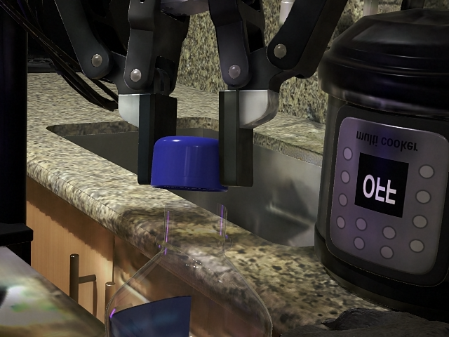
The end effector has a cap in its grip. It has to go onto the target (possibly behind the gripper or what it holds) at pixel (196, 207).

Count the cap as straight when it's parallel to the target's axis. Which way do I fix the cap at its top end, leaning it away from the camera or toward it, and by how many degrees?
Toward the camera, 18°
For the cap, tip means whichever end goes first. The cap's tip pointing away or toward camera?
toward
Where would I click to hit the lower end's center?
x=189, y=189
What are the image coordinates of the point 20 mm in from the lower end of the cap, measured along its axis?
x=192, y=139
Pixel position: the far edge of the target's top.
x=196, y=198
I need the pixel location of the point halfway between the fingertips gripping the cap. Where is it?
x=195, y=186
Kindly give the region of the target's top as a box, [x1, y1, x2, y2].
[164, 198, 227, 217]
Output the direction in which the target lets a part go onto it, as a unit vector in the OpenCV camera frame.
[-0.07, 0.97, 0.24]
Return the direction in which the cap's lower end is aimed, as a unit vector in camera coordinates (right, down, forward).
[-0.05, 1.00, -0.07]
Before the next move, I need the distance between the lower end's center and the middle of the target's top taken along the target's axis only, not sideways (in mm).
7.6 mm
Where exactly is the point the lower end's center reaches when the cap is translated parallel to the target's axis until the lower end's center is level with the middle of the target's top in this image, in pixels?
x=188, y=207
